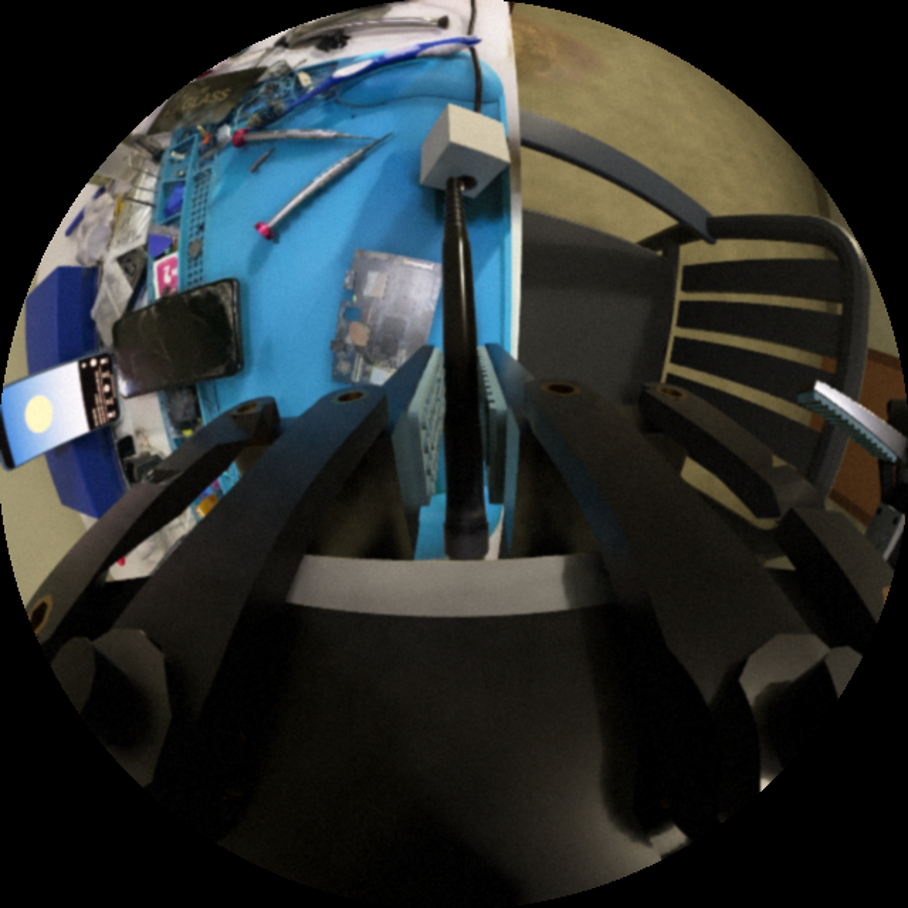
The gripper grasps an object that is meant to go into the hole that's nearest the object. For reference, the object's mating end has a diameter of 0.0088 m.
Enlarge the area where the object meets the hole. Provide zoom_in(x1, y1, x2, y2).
zoom_in(380, 100, 530, 250)
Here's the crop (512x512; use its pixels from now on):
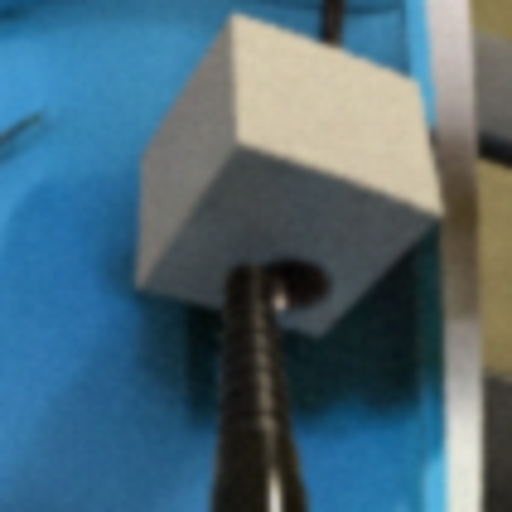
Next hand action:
Tilt the object's rear end 4° further from the camera, pivoting on its leading end. Shift the object 6.0 mm to the right and 6.5 mm further from the camera. Then slide it straight in.
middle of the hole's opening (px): (289, 285)
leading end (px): (246, 274)
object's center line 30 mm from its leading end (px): (254, 420)
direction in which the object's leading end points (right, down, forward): [-0.03, -1.00, -0.03]
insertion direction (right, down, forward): [-0.02, -0.99, -0.10]
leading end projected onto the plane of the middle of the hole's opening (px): (246, 258)
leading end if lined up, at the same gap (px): (290, 301)
